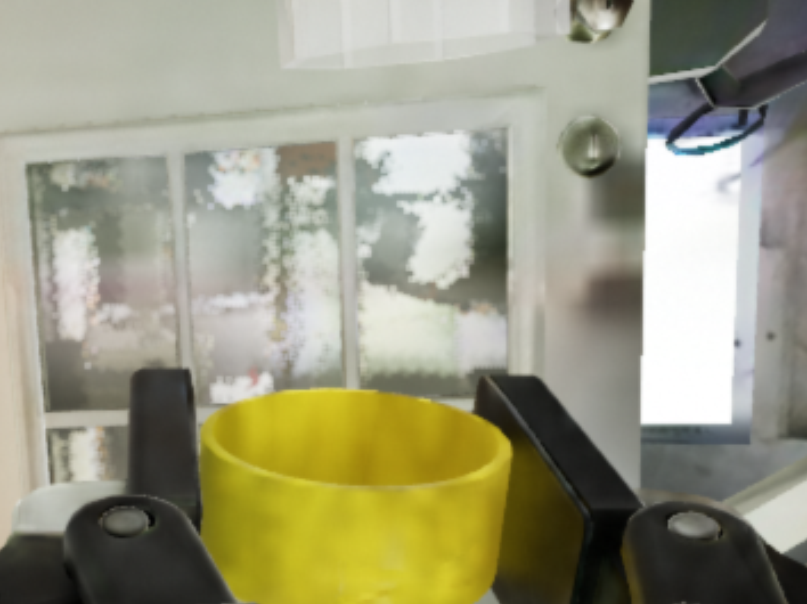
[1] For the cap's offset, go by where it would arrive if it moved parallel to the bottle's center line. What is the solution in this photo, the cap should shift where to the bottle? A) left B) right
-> B
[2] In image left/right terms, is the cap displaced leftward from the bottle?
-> Yes
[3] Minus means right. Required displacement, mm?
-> -7.9 mm
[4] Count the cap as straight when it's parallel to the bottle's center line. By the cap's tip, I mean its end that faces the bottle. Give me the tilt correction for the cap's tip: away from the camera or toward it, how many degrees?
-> Away from the camera, 9°
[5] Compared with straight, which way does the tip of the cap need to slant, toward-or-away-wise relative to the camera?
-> Away from the camera
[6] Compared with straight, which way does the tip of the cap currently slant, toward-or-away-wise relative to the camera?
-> Toward the camera
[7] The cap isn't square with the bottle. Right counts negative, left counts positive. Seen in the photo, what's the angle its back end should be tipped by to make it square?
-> -6°
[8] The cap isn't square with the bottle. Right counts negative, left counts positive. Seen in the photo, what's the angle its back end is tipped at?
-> 6°
